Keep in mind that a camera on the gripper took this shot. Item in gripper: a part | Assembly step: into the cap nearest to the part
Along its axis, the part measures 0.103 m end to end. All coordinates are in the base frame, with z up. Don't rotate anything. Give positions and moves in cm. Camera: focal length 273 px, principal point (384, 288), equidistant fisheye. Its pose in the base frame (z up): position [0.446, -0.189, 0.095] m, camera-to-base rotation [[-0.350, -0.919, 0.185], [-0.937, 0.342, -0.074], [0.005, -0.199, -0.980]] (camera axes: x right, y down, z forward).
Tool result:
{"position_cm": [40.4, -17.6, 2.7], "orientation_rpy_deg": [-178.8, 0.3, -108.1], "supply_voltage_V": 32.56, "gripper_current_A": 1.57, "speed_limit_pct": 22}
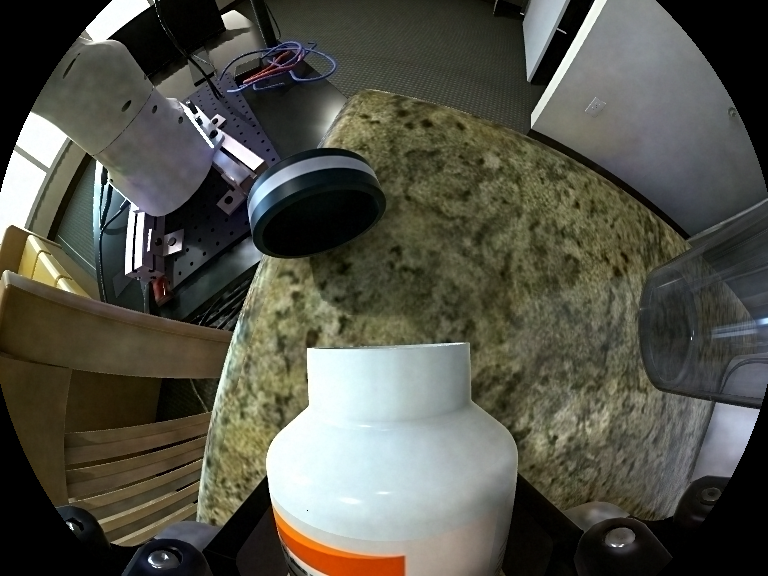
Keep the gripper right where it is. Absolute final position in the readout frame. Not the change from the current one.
[40.4, -17.6, 2.7]
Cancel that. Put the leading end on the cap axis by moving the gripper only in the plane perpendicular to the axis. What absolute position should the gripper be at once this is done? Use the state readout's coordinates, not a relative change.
[40.4, -17.0, 1.1]
